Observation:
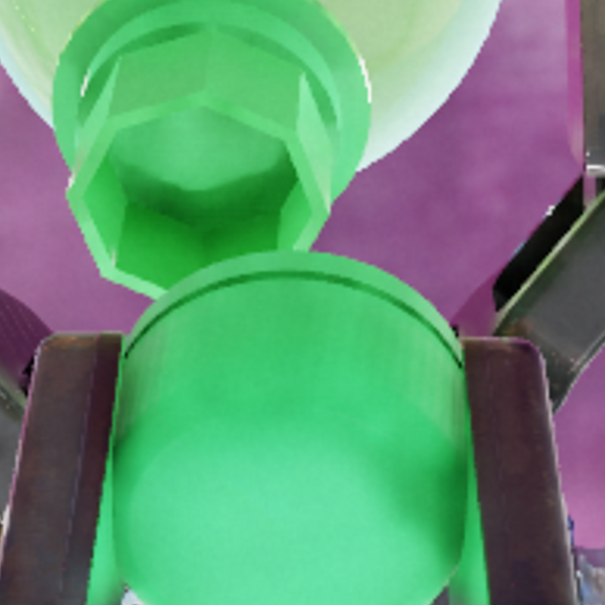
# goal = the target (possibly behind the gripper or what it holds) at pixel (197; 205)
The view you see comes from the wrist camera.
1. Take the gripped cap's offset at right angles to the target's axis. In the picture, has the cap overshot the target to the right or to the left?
It has overshot to the right.
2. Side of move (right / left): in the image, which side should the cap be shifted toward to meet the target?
Left
